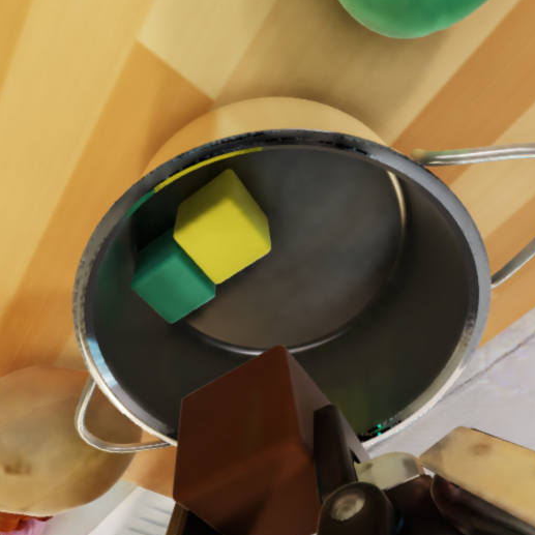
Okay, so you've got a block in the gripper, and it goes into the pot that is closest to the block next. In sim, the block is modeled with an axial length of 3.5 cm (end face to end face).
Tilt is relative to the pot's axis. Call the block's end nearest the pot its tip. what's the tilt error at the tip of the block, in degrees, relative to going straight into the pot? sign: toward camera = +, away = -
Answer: -3°
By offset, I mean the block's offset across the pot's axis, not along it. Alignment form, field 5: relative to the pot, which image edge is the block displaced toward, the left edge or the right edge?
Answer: Left edge
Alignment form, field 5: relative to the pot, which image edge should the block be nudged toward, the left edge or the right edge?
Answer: Right edge
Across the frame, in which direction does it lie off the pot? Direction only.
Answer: left
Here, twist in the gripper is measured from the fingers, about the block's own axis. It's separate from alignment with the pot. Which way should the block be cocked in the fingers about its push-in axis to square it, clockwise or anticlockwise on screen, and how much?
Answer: clockwise, 2°
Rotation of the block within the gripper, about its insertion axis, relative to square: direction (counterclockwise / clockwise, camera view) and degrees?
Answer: counterclockwise, 2°
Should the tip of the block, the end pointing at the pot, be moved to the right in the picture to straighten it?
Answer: Yes
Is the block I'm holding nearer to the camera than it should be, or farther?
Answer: It's farther than it should be.
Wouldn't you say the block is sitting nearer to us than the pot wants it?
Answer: No
